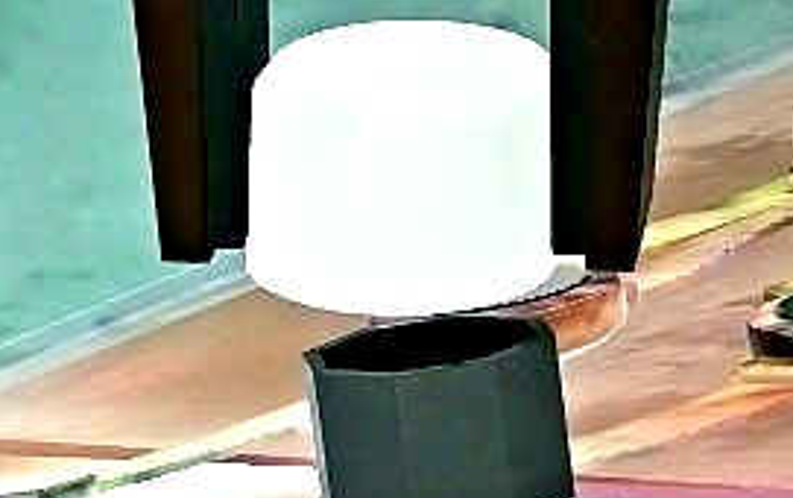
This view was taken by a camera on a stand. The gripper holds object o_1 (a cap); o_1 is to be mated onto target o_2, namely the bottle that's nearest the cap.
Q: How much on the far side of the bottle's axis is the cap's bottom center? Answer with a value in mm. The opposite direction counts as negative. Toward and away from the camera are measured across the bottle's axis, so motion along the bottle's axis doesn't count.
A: 4.3
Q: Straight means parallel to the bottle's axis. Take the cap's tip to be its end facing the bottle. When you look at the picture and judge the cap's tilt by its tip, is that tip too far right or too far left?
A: The tip is too far left.
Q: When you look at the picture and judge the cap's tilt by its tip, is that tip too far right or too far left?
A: The tip is too far left.
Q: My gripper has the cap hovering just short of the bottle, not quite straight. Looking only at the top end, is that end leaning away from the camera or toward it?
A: Toward the camera.
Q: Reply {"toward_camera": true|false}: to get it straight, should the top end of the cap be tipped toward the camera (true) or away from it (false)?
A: {"toward_camera": false}
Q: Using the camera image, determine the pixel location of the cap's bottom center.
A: [401, 260]
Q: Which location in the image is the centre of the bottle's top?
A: [425, 344]
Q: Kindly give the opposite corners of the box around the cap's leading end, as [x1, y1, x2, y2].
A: [246, 207, 556, 315]
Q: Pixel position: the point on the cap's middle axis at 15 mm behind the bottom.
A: [400, 101]
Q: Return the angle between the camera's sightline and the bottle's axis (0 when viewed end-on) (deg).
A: 77.6°
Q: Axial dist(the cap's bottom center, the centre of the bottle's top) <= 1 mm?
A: No
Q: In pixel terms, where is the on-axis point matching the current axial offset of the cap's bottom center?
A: [415, 267]
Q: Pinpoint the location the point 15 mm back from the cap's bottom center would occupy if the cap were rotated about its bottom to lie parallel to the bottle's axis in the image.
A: [379, 96]
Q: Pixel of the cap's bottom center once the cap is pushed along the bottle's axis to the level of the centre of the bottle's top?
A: [411, 336]
